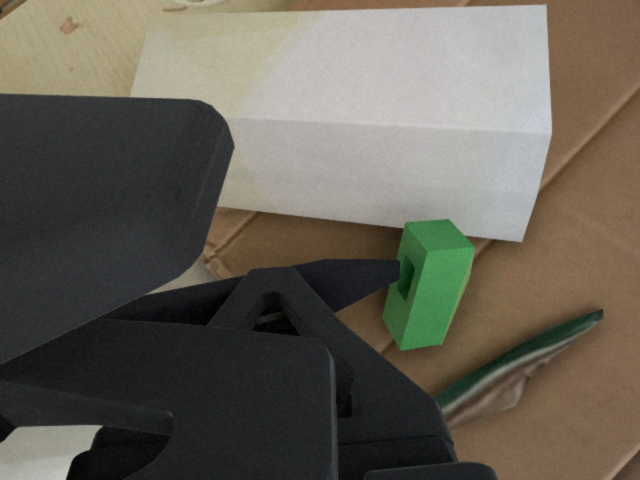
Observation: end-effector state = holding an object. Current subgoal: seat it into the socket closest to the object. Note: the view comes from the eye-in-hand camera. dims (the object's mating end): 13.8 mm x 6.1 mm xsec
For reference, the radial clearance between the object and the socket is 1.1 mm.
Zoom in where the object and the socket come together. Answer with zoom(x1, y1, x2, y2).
zoom(280, 190, 430, 340)
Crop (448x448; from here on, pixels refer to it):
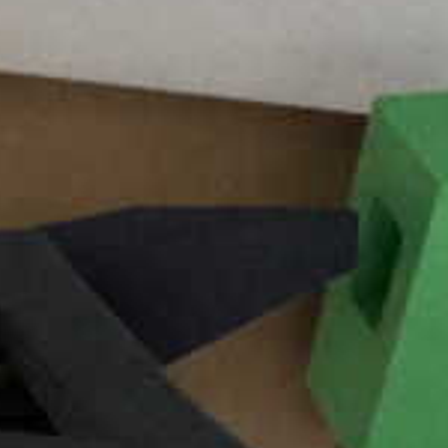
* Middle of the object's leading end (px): (357, 236)
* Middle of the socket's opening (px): (374, 264)
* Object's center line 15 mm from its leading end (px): (241, 265)
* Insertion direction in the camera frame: [0.95, -0.08, 0.30]
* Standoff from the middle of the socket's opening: 2.7 mm

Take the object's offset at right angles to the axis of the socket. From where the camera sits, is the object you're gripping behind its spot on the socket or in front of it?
In front

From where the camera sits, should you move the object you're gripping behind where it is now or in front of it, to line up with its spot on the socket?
Behind

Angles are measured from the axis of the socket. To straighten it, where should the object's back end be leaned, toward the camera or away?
It should be leaned toward the camera.

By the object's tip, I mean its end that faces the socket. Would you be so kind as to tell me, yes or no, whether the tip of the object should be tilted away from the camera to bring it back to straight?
Yes

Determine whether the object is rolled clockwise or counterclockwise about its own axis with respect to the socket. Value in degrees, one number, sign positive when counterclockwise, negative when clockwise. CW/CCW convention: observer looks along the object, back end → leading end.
+6

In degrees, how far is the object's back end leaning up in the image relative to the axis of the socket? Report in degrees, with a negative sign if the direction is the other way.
-7

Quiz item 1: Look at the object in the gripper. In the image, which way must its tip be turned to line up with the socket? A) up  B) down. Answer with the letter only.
B
